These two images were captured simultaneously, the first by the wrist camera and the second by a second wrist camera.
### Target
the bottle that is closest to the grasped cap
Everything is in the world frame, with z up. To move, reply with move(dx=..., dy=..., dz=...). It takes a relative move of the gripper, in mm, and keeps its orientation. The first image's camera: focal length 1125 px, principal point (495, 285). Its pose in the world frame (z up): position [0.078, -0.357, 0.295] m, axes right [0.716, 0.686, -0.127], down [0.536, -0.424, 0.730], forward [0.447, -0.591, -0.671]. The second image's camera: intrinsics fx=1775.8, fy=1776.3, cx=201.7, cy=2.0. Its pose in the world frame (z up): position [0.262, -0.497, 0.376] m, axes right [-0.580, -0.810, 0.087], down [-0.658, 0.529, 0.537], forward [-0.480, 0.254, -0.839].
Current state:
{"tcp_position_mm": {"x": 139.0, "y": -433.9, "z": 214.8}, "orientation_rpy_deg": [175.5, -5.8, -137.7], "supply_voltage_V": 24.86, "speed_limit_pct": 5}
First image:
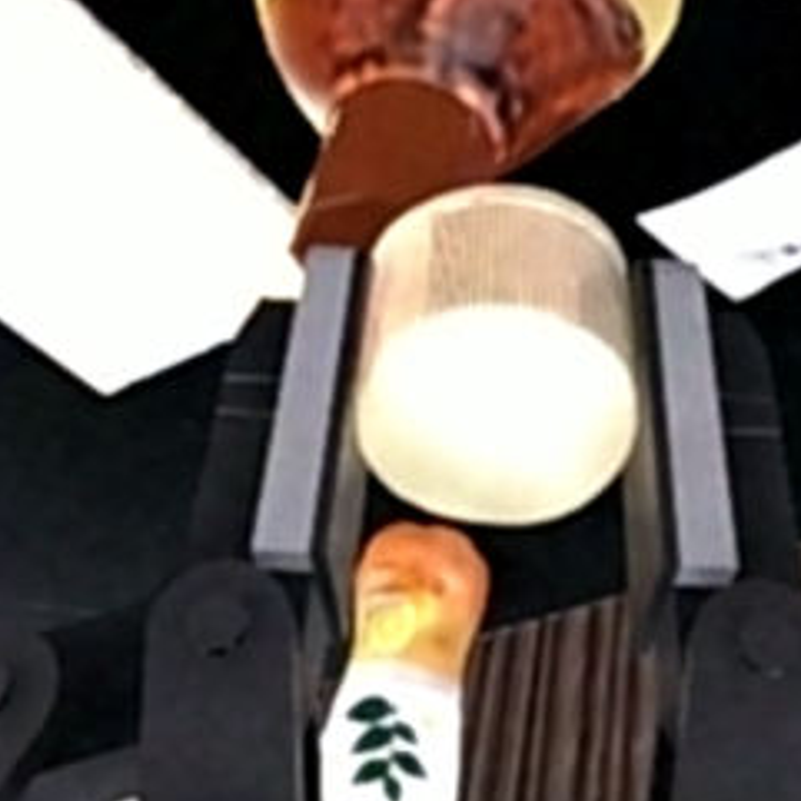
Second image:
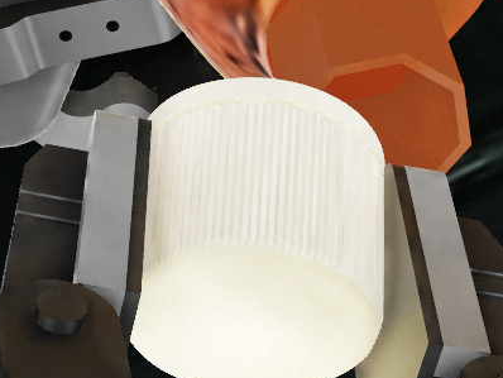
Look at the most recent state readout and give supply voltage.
24.86 V
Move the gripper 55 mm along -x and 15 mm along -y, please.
move(dx=-55.0, dy=-15.0, dz=0.0)
